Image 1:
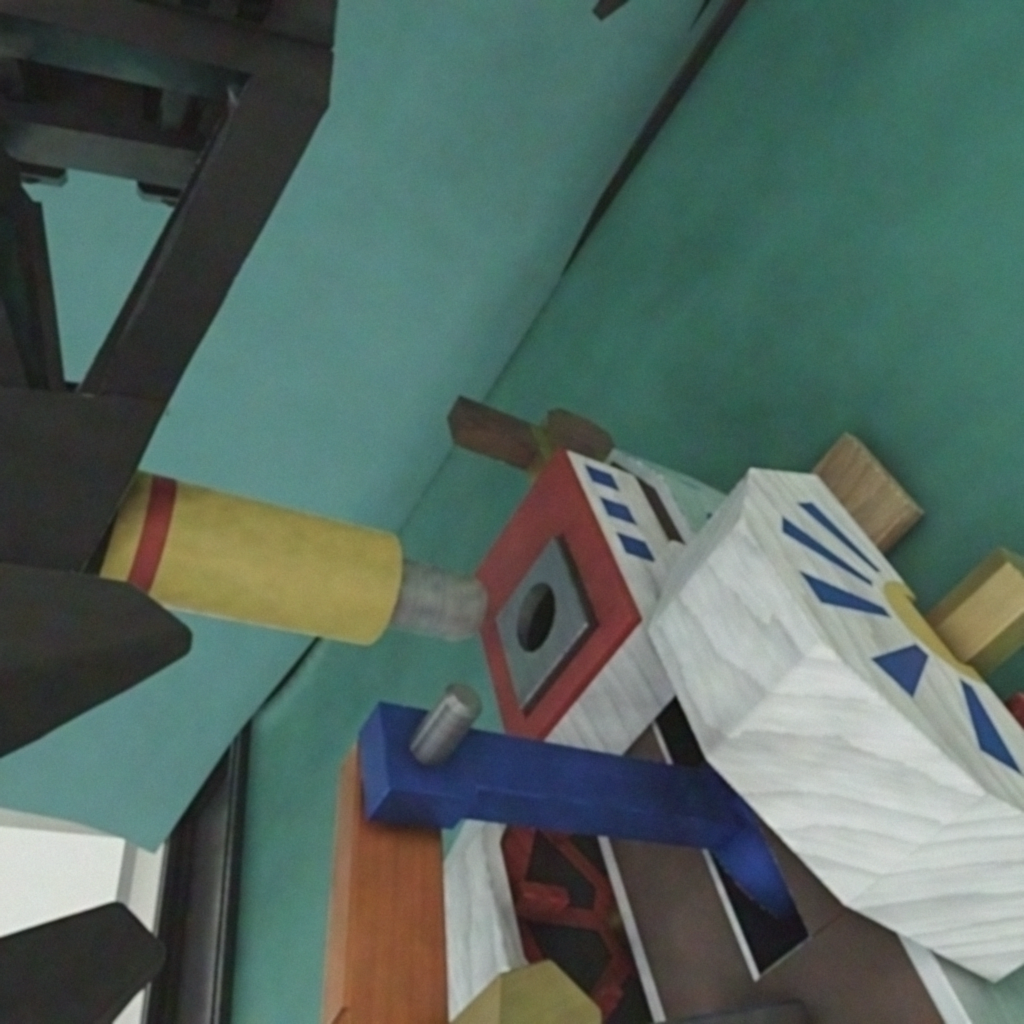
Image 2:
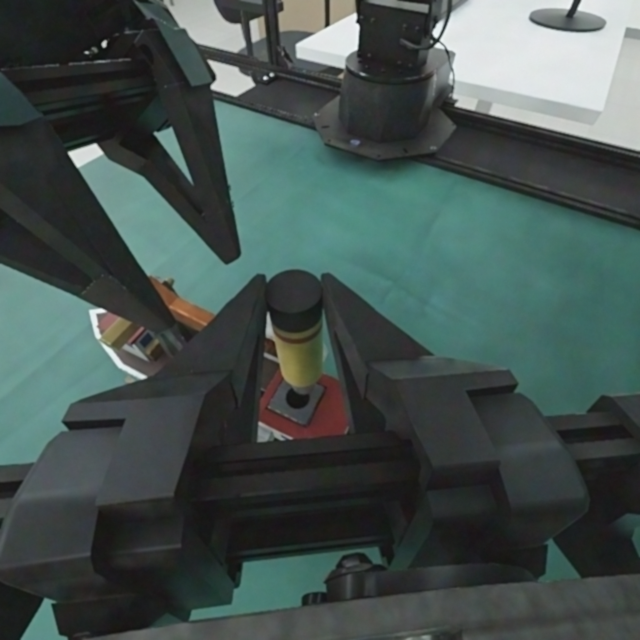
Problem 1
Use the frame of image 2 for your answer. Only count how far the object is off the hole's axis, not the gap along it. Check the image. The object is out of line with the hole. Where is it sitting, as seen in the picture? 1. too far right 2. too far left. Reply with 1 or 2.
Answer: 1
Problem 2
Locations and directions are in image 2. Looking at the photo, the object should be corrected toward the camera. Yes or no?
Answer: Yes
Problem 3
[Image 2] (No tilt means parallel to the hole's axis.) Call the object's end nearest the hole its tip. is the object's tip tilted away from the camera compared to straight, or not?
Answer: no
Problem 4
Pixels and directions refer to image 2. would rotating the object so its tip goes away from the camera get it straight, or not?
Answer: yes
